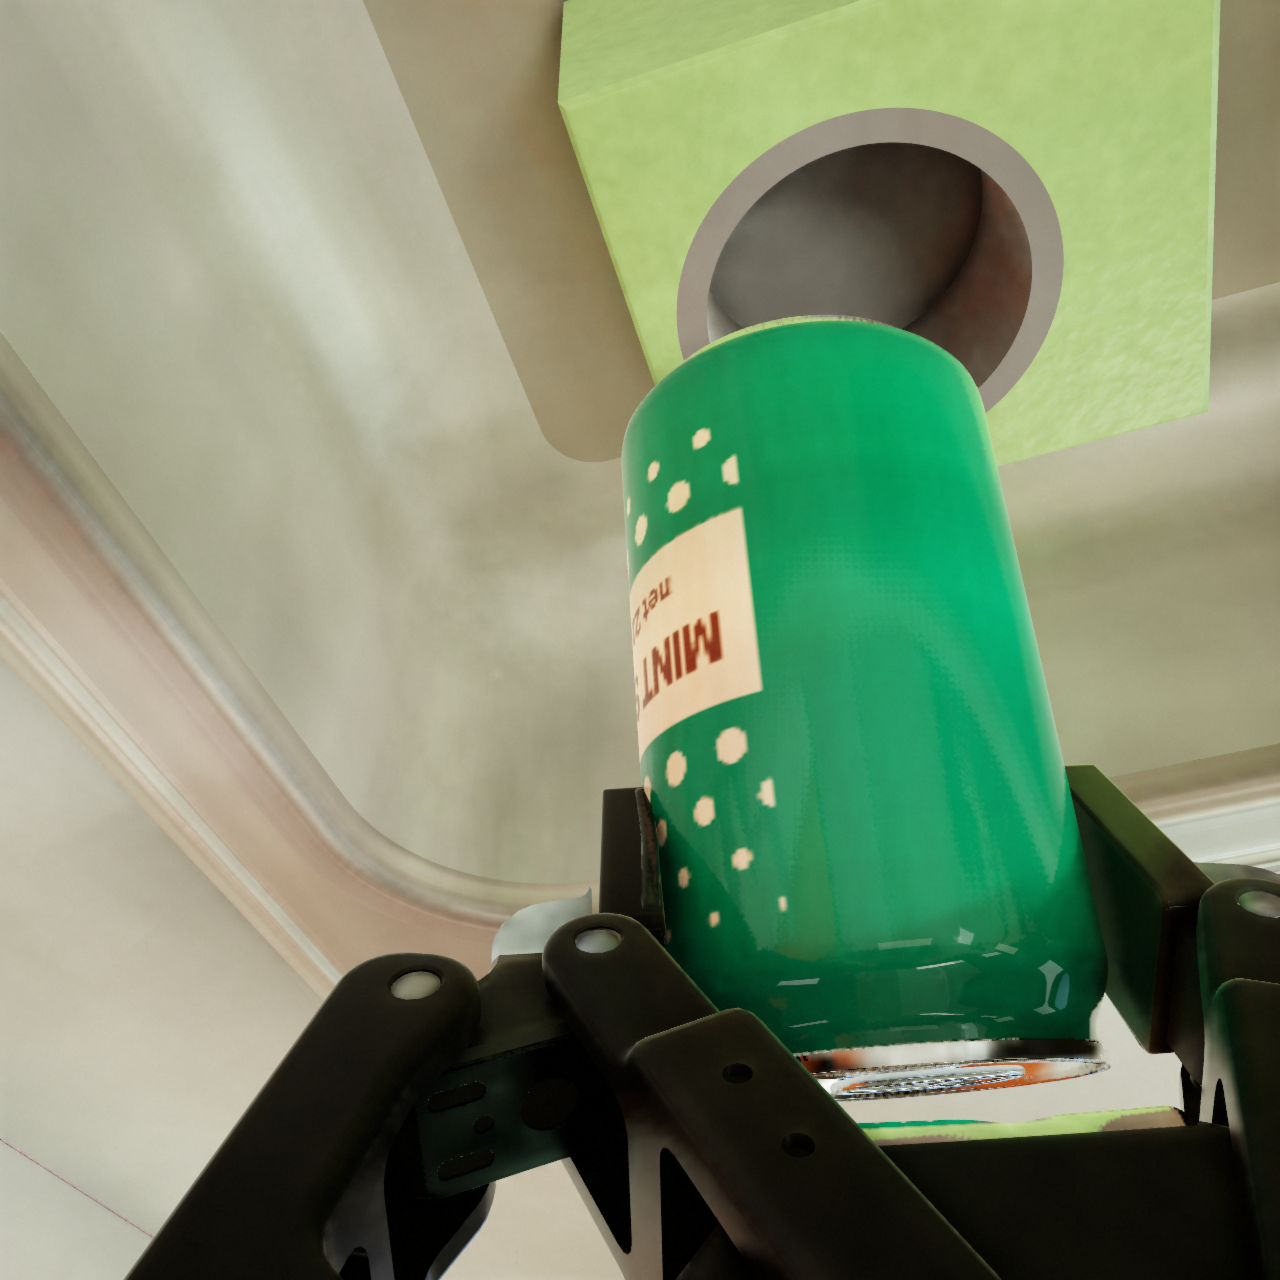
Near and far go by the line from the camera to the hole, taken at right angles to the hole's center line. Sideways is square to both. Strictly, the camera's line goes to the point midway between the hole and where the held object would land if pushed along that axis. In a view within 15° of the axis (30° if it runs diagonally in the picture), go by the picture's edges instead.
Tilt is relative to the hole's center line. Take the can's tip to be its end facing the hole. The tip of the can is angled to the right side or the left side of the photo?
It is angled to the right side.

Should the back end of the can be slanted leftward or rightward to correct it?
It should be slanted rightward.

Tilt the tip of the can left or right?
Left

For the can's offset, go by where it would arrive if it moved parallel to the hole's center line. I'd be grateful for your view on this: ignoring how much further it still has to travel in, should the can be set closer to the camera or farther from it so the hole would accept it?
farther

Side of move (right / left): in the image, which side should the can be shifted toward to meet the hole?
Right

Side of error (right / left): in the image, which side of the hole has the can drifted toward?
Left

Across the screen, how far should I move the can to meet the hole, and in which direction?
17.3 mm to the right

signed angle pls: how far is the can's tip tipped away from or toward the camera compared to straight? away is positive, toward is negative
-21°
